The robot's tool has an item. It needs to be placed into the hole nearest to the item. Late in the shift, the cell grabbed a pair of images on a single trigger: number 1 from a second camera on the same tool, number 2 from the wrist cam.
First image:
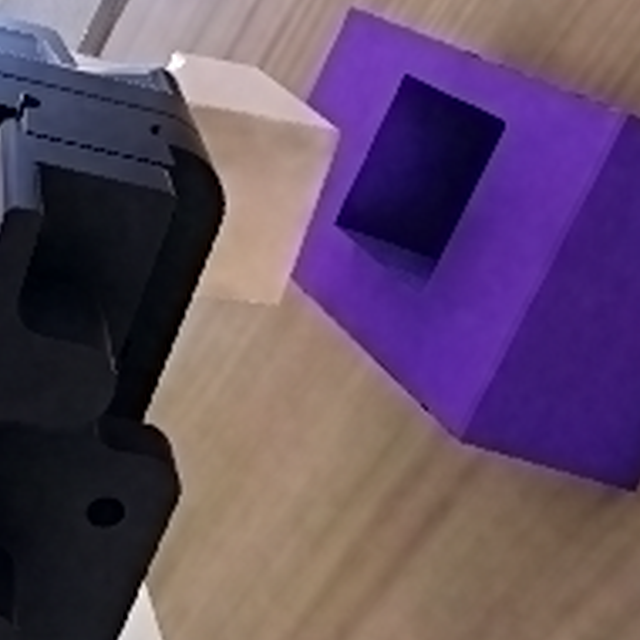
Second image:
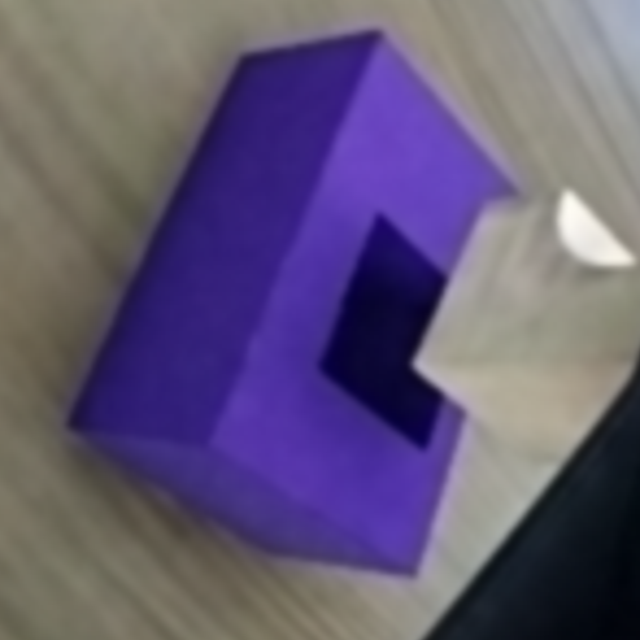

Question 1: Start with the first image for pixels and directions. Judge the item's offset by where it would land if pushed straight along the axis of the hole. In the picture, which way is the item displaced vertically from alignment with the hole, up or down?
Down
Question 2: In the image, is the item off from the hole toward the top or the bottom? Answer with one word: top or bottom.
bottom
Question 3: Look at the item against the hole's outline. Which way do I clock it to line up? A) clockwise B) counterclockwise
B
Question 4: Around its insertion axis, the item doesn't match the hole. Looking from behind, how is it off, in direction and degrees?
Clockwise by 4°
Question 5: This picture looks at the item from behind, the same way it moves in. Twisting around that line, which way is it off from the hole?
Clockwise.
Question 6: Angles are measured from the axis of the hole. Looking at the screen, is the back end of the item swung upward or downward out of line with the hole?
downward
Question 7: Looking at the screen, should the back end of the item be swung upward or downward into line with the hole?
upward
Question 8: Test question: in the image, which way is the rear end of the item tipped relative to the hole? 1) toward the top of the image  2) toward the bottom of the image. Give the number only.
2
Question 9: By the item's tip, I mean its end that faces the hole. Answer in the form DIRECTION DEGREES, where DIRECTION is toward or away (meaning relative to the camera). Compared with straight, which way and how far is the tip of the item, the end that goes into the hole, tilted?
away 2
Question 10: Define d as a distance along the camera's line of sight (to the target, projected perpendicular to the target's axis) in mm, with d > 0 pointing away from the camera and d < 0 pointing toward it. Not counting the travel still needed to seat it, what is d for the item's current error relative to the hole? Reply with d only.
-3.7
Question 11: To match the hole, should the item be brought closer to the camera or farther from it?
Farther
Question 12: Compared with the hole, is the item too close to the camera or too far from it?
Too close
